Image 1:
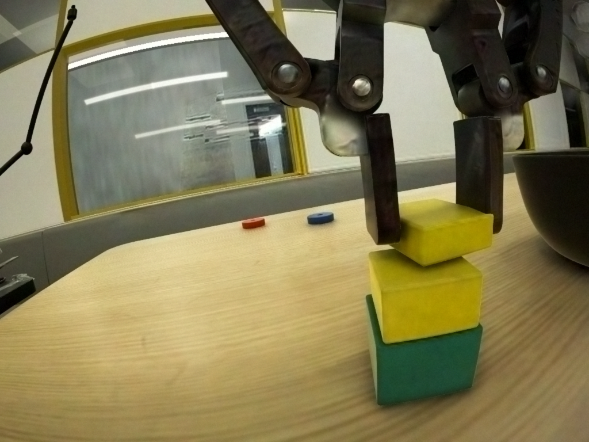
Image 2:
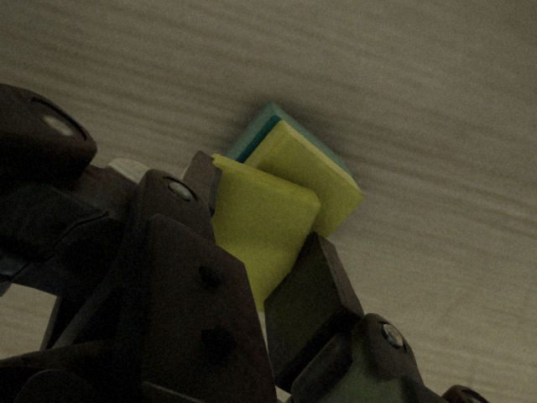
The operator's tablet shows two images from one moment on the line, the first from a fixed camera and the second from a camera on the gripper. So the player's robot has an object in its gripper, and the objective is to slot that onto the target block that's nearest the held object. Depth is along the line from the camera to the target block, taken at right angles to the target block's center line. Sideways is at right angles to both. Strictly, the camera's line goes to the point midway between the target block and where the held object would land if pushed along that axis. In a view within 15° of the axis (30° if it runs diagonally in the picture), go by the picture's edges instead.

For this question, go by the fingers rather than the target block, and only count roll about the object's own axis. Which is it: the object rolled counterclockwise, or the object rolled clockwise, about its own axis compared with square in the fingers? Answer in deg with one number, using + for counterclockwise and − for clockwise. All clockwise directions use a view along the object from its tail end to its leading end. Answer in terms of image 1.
15
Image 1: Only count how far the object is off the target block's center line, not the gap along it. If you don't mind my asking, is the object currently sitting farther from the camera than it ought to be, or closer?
farther
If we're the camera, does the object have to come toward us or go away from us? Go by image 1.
toward us
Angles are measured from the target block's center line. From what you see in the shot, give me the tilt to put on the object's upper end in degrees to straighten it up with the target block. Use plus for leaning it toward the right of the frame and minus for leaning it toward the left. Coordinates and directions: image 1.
-3°
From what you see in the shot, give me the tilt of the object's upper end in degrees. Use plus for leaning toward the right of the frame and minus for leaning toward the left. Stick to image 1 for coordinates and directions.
3°
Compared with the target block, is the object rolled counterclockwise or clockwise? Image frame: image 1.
counterclockwise
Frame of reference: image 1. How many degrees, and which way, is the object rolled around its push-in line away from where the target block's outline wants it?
17° counterclockwise.
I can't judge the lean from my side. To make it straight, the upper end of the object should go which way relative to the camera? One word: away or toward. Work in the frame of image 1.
away
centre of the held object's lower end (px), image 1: [430, 242]
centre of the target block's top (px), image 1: [418, 260]
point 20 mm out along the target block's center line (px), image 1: [414, 193]
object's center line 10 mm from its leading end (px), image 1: [430, 212]
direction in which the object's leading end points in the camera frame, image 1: [0.12, 0.97, 0.23]
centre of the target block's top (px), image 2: [287, 212]
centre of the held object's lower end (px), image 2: [241, 227]
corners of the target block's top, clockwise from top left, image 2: [286, 131], [367, 198], [287, 282], [206, 226]
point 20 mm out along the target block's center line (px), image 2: [295, 247]
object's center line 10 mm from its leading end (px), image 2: [242, 242]
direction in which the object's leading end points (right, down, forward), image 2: [-0.07, -0.31, 0.95]
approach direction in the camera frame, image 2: [-0.06, -0.38, 0.92]
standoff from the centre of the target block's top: 1.9 mm
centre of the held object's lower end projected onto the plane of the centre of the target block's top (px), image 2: [241, 224]
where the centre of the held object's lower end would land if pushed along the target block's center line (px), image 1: [430, 247]
